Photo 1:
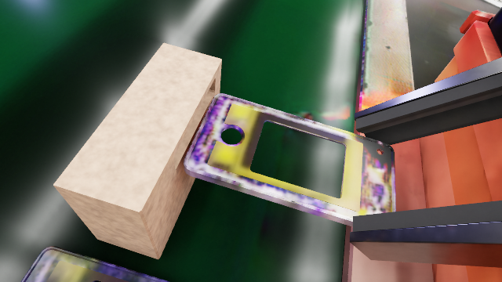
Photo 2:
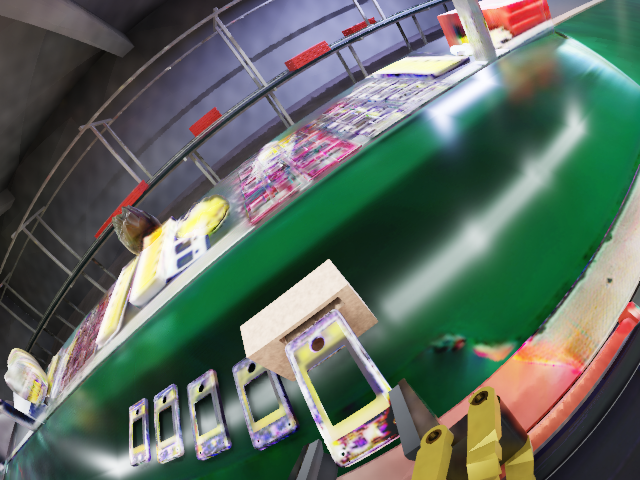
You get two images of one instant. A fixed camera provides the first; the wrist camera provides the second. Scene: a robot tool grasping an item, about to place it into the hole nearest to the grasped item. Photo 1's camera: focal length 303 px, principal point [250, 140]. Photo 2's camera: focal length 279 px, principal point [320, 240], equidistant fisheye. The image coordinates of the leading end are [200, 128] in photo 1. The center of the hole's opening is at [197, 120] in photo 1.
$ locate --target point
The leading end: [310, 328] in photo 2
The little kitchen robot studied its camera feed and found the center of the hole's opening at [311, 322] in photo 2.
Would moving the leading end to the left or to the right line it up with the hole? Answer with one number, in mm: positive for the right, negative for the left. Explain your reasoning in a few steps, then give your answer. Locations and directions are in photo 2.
Leading end at [310, 328], hole at [311, 322]
Gap along the axis ≈ 2.9 mm
Pushed straight in, it lands at [309, 326]
Its miss has a component of 3.6 px to the left
Scale that way ≈ 1.29 px/mm
Offset = 3.6 / 1.29 = 2.8 mm
Answer: +2.8
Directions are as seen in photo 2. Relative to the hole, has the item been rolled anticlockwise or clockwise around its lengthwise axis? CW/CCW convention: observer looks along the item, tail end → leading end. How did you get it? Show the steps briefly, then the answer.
Across its leading end, its midline runs from [286, 347] to [336, 309]
Matched to the hole, that would run from [286, 346] to [336, 309]
So it's rolled about 2° anticlockwise
Answer: Anticlockwise
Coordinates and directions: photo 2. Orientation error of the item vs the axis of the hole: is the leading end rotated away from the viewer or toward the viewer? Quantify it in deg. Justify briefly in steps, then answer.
If it were straight, the item would be seen about 50° from end-on
It's seen about 52° from end-on
Its tail end leans 52 - 50 = 2° away from the viewer, so its leading end points toward the viewer
Answer: Toward, 2 deg
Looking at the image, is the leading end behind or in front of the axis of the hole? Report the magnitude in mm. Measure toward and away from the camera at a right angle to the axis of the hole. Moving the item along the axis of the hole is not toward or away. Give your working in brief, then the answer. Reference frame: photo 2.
Photo 2: leading end at [310, 328], hole at [311, 322]
Photo 1: leading end at [200, 128], hole at [197, 120]
Let g be the gap along the axis, d the offset away from photo 2's camera, and s the offset to the right in photo 2
s ≈ -2.8 mm
In photo 2 it looks 4.0 mm out along the axis: 0.76 g + 0.65 d + 0.01 s = 4.0
In photo 1 it looks 3.9 mm across the axis (down is positive): 0.82 d - 0.58 s = 3.9
Solving: g = 2.9 mm, d = 2.8 mm
Answer: Behind, 2.8 mm
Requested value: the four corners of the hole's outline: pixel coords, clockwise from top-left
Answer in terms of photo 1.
[215, 77], [214, 92], [175, 170], [173, 157]
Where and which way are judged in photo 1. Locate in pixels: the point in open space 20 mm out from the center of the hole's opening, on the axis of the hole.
[233, 130]
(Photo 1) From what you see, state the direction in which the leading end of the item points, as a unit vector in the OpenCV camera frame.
[-0.96, -0.29, 0.03]
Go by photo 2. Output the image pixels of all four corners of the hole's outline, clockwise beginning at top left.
[278, 340], [338, 296], [345, 304], [287, 346]
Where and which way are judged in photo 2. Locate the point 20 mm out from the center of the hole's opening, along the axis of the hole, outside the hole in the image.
[321, 341]
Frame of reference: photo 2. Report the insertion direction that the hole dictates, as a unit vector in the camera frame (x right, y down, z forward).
[-0.35, -0.46, 0.81]
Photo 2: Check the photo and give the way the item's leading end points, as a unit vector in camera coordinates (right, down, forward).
[-0.37, -0.48, 0.80]
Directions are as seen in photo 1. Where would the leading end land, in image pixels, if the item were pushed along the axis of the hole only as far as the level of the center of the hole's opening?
[194, 127]
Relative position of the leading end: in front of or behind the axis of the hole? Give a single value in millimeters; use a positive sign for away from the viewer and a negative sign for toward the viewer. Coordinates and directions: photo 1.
-0.6
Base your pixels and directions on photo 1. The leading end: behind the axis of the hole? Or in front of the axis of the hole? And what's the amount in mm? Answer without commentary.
In front, 0.6 mm
